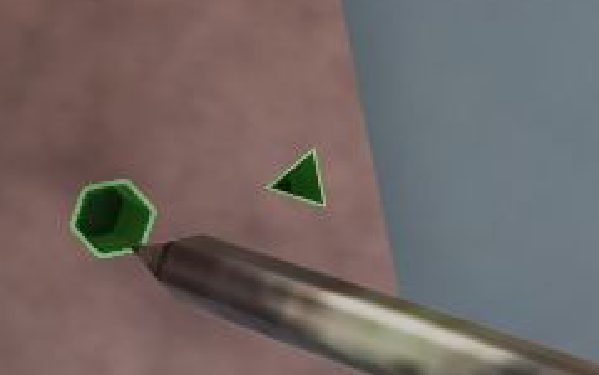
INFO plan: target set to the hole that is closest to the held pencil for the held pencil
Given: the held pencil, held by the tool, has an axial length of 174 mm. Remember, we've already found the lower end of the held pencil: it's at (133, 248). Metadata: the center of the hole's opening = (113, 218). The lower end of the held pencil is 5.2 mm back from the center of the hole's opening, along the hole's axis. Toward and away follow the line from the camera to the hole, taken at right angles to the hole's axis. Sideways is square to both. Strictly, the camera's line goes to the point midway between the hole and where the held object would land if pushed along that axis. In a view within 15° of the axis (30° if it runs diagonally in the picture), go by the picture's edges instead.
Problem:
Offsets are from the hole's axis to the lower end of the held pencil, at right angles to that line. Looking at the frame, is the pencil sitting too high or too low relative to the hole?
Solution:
Too low
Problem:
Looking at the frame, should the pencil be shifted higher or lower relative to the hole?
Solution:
Higher
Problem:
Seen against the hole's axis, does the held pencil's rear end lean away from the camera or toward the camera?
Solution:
away
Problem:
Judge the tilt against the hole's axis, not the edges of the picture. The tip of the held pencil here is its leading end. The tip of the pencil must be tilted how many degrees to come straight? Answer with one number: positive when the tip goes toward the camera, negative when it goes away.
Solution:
-7°
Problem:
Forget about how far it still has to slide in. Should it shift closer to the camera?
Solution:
Yes
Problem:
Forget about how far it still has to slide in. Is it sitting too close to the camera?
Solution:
No
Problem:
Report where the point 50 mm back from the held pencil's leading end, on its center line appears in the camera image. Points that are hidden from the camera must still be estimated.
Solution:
(357, 327)
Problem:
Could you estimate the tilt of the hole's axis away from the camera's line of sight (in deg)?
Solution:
15°
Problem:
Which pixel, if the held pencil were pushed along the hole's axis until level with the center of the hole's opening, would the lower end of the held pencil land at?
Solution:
(120, 241)
